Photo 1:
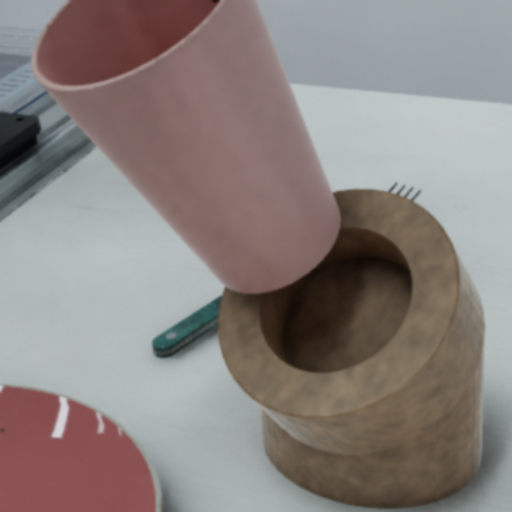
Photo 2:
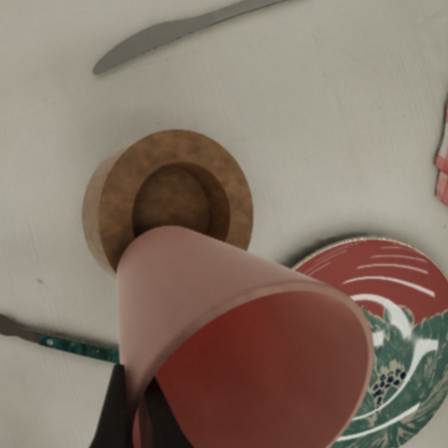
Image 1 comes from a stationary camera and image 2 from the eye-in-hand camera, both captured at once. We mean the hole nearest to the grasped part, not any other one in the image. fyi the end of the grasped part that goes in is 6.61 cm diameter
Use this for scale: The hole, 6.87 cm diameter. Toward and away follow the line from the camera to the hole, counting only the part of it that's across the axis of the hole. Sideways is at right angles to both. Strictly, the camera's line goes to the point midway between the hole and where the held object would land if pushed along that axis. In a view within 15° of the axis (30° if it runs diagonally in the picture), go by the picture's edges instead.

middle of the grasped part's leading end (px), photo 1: (277, 242)
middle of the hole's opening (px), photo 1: (334, 298)
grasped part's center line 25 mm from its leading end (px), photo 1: (253, 202)
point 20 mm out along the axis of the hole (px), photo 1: (317, 275)
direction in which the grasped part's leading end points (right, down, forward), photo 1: [0.42, 0.64, 0.64]
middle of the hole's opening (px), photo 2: (184, 217)
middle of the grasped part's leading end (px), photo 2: (167, 275)
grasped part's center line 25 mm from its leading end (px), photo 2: (178, 291)
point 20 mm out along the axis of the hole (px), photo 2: (201, 219)
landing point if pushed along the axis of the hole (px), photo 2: (161, 273)
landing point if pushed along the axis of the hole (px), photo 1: (284, 250)
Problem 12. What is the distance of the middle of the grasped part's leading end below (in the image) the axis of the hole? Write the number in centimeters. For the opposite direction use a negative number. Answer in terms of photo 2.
+3.62
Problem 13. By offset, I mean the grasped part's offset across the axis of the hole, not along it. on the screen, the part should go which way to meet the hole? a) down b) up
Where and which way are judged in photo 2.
b
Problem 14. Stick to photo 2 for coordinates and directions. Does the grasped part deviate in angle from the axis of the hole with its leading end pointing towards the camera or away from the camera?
away
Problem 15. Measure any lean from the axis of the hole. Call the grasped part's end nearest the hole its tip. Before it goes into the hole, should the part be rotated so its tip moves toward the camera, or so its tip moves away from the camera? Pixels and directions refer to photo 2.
It should be rotated so its tip moves toward the camera.
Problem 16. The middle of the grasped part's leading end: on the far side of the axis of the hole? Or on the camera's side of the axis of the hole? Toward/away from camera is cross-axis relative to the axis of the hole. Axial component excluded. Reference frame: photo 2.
camera's side
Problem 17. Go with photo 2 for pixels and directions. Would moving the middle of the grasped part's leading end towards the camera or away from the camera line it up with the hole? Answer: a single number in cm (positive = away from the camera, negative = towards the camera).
+0.64
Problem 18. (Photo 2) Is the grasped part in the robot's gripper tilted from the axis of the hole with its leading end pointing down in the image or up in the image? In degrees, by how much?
11° up
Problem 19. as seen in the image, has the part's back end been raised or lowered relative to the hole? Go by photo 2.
it's been lowered.
